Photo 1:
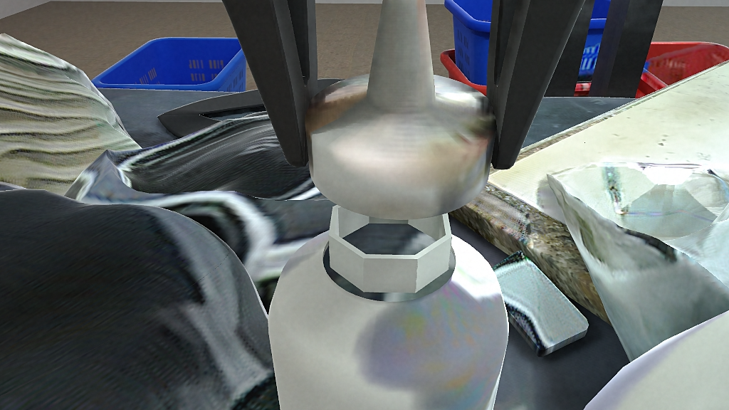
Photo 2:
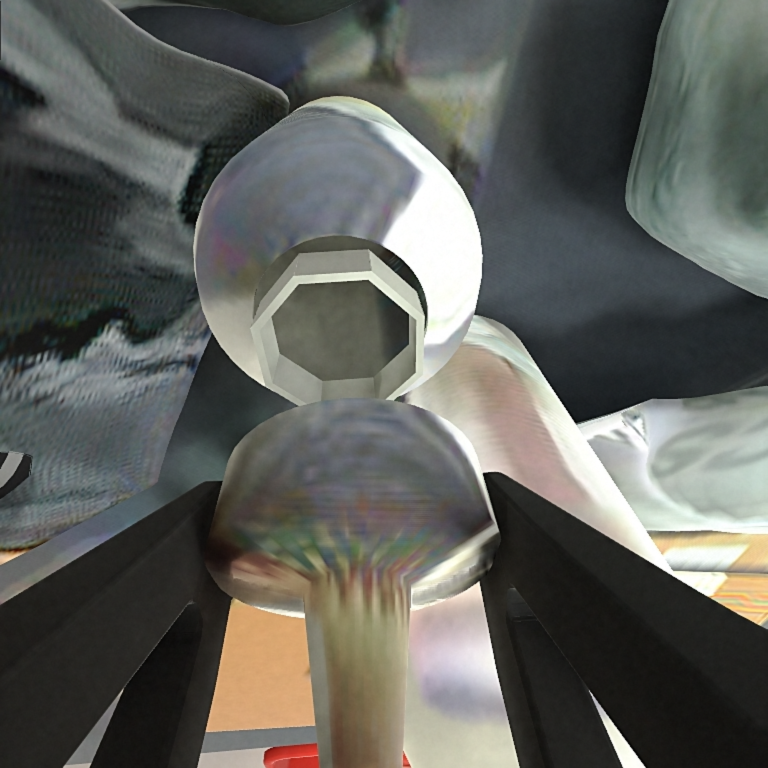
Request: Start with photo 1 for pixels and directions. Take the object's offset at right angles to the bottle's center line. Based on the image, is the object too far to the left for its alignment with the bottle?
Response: No
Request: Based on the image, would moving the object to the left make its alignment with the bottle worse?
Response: No
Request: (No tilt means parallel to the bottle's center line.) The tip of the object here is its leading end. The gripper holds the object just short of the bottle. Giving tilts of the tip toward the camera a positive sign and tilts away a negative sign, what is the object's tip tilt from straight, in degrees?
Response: -5°
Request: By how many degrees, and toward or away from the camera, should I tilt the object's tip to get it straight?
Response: 5 degrees, toward the camera.
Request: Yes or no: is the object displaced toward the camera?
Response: Yes
